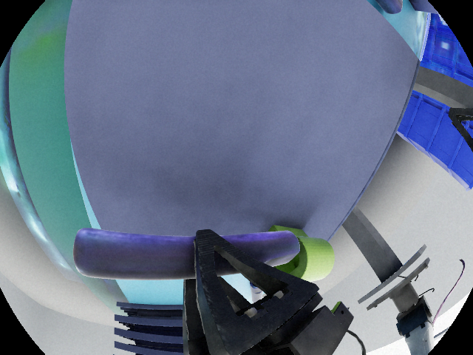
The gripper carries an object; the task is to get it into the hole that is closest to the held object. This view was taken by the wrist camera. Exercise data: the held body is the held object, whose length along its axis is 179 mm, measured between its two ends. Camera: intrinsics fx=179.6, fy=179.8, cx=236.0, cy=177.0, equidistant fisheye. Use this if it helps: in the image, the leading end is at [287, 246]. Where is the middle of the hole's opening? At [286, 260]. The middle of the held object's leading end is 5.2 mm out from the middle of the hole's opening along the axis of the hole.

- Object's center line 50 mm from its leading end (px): [247, 253]
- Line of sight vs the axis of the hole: 42 degrees
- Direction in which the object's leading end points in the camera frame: [0.85, 0.13, 0.51]
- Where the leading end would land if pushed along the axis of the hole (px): [290, 247]

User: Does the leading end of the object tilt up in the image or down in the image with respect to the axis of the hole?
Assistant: Up

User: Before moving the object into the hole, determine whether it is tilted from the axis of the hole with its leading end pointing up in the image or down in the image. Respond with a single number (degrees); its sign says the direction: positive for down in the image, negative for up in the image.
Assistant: -10

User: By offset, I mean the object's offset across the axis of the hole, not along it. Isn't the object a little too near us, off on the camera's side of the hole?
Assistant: Yes

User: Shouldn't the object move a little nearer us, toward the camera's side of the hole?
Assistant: No
